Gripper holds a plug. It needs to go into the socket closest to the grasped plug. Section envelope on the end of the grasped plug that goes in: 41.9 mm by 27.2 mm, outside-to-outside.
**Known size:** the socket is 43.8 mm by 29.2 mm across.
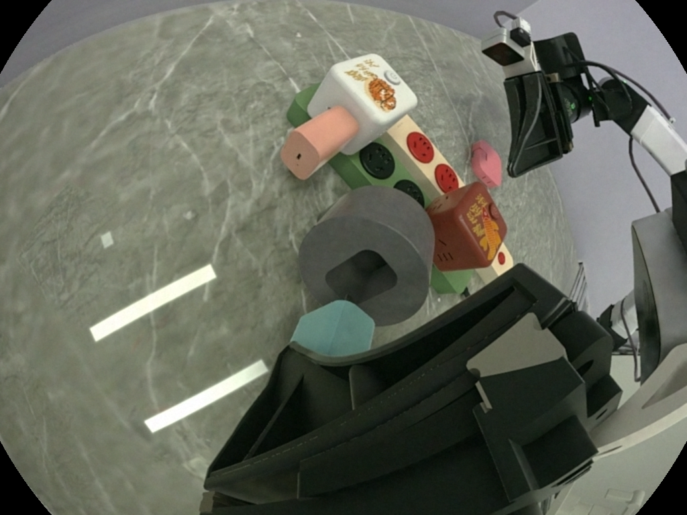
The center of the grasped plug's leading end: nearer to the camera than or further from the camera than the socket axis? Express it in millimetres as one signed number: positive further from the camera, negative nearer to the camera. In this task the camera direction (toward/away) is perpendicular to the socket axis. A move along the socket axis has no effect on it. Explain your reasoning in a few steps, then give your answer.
Leading end at x=343, y=300, socket at x=359, y=279
Gap along the axis ≈ 12.8 mm
Pushed straight in, it lands at x=350, y=286
Its miss has a component of 10.2 px further from the camera
Scale that way ≈ 1.22 px/mm
Offset = 10.2 / 1.22 = 8.4 mm
So: 8.4
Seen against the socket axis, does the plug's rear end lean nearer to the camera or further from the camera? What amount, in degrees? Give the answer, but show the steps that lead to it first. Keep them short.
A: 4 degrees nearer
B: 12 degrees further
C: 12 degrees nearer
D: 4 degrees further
Leading end at x=343, y=300
30 mm back along its center line: x=328, y=343
If it were straight, that would be at x=323, y=338
The difference has a component of 2.5 px further from the camera
At about 1.07 px/mm, that's 2.5 / 1.07 = 2.3 mm
Its rear end leans asin(2.3 / 30) = 4° that way, so its leading end points nearer to the camera
So: D
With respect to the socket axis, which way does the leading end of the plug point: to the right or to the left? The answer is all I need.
left
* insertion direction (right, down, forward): [0.34, -0.54, 0.77]
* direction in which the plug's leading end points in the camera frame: [0.24, -0.64, 0.73]
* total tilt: 8 degrees
